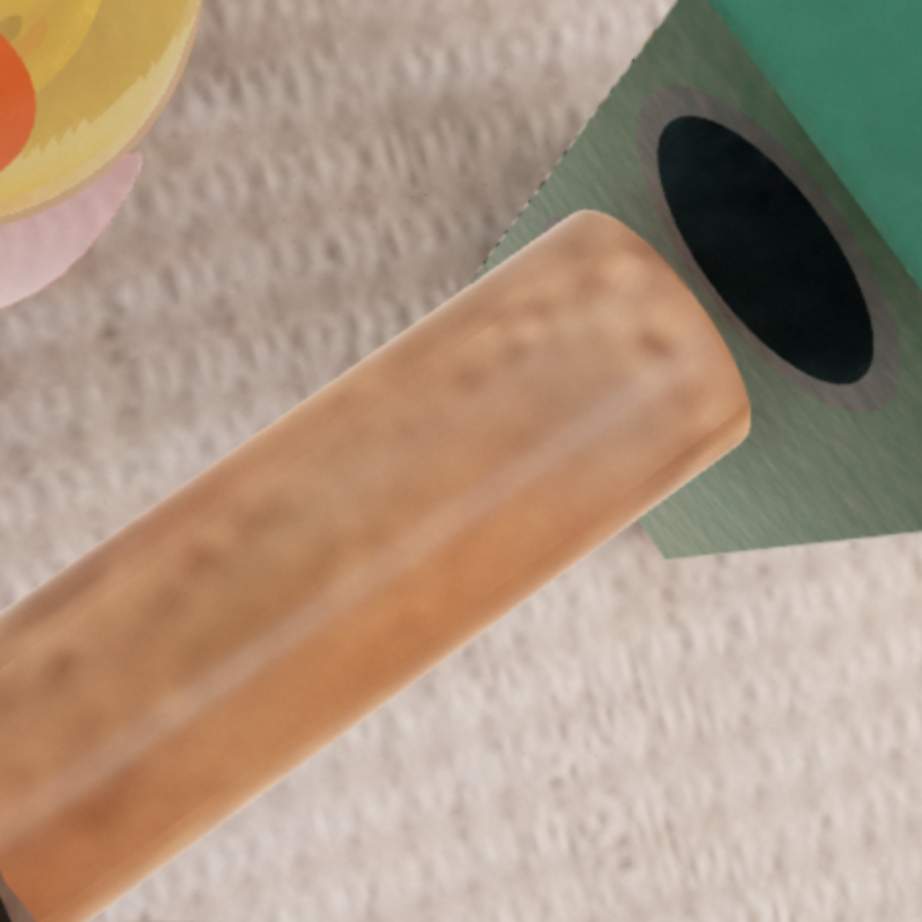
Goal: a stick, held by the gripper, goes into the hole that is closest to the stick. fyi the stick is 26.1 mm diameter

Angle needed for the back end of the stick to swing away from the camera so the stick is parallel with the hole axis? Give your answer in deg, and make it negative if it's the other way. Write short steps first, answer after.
If it were straight, the stick would be seen about 71° from end-on
It's seen about 73° from end-on
Its back end leans 73 - 71 = 2° further from the camera, so its leading end points nearer to the camera
Answer: -2
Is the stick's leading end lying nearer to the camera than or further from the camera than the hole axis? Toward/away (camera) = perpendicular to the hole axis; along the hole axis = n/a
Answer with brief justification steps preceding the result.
Leading end at (661, 324), hole at (759, 253)
Gap along the axis ≈ 7.3 mm
Pushed straight in, it lands at (722, 280)
Its miss has a component of 46.1 px further from the camera
Scale that way ≈ 4.27 px/mm
Offset = 46.1 / 4.27 = 10.8 mm
Answer: Further
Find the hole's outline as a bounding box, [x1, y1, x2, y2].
[657, 116, 873, 384]
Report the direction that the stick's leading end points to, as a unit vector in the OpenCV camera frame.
[0.81, -0.57, 0.13]
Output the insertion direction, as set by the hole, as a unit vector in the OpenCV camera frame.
[0.81, -0.56, 0.15]
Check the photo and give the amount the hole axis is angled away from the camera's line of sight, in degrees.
67
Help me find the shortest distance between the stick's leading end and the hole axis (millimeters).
10.8
